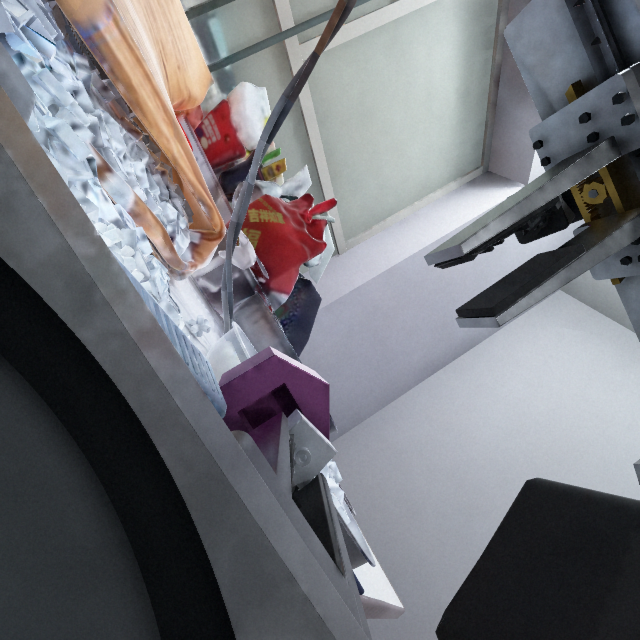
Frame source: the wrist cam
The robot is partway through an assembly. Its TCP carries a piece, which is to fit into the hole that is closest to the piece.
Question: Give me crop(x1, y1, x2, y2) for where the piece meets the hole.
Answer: crop(200, 340, 370, 510)
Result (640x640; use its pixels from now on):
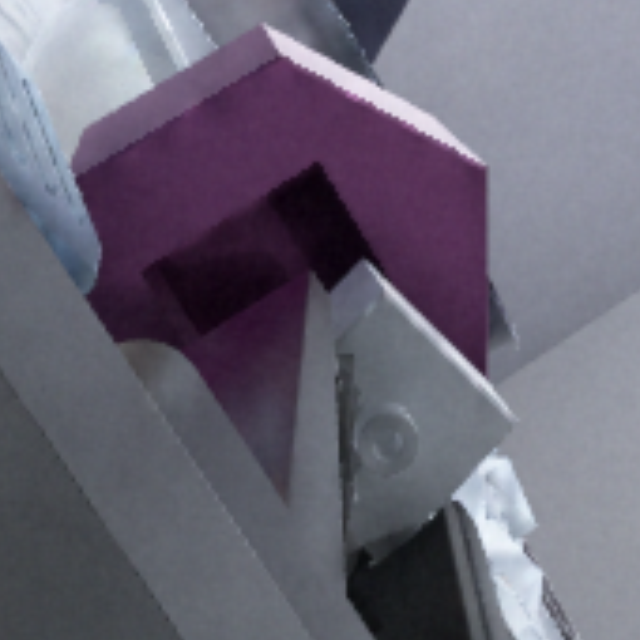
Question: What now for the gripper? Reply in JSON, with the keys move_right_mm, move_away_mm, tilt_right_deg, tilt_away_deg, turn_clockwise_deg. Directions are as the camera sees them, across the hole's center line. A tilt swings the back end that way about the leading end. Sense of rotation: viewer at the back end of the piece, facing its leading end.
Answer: {"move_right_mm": -4.9, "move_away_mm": -9.9, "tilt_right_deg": -2, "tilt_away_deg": 2, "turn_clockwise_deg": 14}
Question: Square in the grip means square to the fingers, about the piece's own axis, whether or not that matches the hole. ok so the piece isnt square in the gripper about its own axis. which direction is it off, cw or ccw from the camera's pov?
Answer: ccw
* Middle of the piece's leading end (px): [360, 385]
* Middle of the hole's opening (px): [281, 299]
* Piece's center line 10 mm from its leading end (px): [377, 420]
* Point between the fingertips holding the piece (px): [304, 464]
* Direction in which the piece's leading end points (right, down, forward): [-0.22, 0.02, 0.98]
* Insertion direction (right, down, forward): [-0.20, -0.02, 0.98]
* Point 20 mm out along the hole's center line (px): [299, 371]
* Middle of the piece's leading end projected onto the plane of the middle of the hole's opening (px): [357, 375]
